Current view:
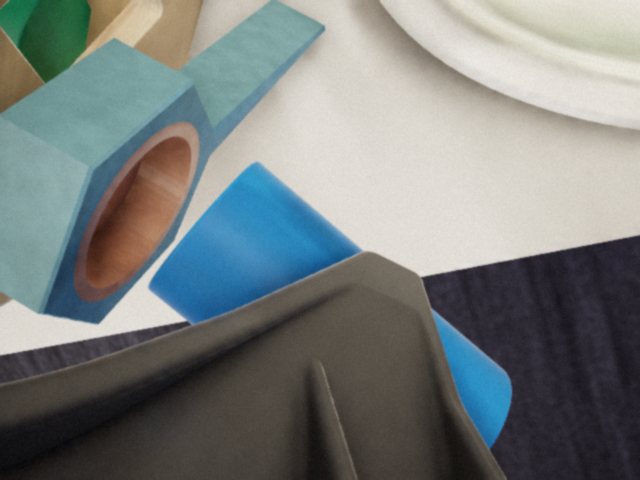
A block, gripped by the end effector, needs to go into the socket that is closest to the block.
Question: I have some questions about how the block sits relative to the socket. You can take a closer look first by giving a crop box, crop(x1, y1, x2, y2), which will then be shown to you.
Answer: crop(70, 40, 380, 350)
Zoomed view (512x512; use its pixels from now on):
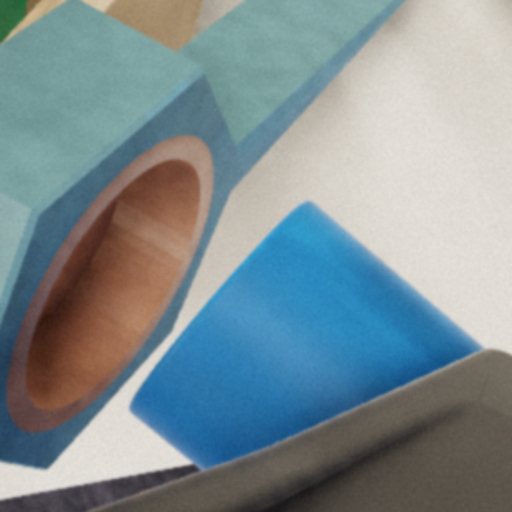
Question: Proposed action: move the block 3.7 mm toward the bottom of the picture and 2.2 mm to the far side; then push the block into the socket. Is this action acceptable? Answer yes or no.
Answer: No. Tilt the block's rear end 10° toward the top of the picture and 12° to the near side, pivoting on its leading end. Then make that move, and push it straight in.
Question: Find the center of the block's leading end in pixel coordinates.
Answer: (219, 302)
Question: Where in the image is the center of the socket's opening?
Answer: (120, 286)
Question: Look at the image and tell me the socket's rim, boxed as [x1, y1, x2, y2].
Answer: [25, 159, 200, 409]
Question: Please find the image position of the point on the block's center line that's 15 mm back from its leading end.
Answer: (326, 392)
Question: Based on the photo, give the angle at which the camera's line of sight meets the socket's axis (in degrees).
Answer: 70°
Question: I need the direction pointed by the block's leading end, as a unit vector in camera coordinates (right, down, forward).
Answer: [-0.76, -0.64, -0.09]
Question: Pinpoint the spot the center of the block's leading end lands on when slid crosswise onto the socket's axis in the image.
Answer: (206, 335)
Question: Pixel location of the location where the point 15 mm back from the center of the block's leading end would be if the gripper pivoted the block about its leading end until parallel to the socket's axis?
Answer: (340, 371)
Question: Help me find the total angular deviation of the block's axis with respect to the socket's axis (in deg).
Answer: 15°
